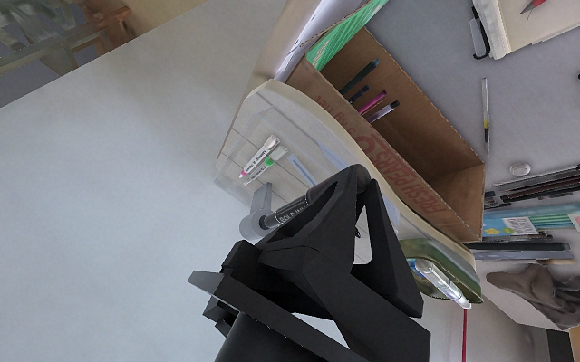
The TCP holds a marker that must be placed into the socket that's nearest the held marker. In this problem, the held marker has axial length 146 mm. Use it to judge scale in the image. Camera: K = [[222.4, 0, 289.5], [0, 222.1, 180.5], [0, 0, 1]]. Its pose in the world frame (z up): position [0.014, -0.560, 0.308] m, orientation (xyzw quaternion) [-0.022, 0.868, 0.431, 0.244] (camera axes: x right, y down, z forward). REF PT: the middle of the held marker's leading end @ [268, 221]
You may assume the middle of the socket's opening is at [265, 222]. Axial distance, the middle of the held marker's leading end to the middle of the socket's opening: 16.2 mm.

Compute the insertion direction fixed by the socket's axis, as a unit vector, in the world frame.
[0.68, 0.74, 0.00]
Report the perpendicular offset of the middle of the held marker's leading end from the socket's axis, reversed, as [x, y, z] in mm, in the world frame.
[-1.2, 1.1, -2.7]
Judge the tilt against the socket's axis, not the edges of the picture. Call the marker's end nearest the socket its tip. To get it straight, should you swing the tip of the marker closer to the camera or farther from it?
farther
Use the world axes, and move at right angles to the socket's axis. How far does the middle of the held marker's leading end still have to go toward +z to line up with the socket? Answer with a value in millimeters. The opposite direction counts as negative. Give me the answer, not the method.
-3
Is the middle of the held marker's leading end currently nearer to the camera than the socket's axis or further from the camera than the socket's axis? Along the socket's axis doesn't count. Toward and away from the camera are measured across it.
nearer
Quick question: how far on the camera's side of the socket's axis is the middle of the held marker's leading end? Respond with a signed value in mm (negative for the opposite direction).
3
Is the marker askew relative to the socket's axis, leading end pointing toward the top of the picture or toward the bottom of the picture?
down
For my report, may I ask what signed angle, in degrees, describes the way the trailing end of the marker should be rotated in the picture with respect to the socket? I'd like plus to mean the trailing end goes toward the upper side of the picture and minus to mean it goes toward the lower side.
-3°
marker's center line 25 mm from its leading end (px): [278, 216]
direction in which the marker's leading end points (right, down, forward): [-0.51, 0.36, 0.79]
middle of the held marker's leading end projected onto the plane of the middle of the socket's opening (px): [263, 223]
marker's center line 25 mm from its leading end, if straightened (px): [277, 218]
